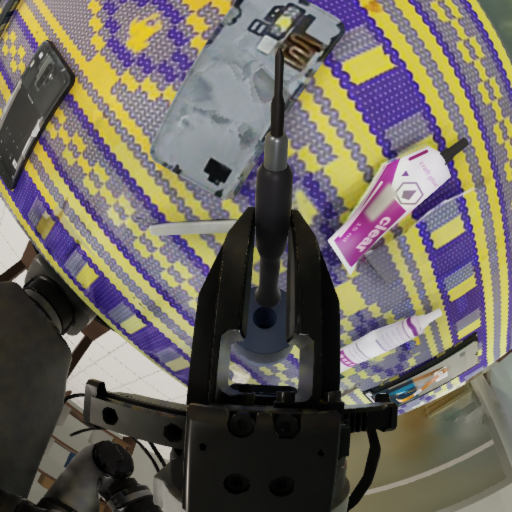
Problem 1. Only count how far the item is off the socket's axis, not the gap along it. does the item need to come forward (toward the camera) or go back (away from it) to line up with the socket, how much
forward, 4.5 mm
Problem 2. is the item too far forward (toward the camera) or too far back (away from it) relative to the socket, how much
too far back, 4.5 mm
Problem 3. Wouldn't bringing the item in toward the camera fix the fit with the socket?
Yes
